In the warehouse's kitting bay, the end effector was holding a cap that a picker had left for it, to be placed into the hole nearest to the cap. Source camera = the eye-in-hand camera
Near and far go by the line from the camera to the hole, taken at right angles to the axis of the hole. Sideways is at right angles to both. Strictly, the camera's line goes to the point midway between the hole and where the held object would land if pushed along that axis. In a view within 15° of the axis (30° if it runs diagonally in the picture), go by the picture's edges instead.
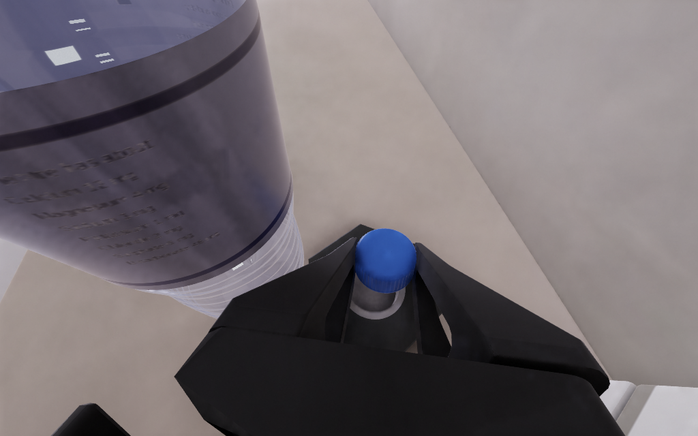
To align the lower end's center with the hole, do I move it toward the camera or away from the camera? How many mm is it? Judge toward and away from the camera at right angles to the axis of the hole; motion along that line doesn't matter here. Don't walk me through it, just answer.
toward, 4.1 mm

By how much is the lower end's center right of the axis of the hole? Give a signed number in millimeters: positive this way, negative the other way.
0.2

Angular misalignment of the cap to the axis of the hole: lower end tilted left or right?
right

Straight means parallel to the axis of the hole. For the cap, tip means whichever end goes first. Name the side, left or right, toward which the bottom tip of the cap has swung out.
right
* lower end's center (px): (384, 265)
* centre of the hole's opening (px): (373, 284)
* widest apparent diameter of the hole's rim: 54 px
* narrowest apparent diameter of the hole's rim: 50 px
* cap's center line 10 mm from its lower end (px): (385, 254)
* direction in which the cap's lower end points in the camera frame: [0.05, 0.63, 0.77]
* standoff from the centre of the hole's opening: 22.0 mm
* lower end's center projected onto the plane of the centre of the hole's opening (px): (376, 278)
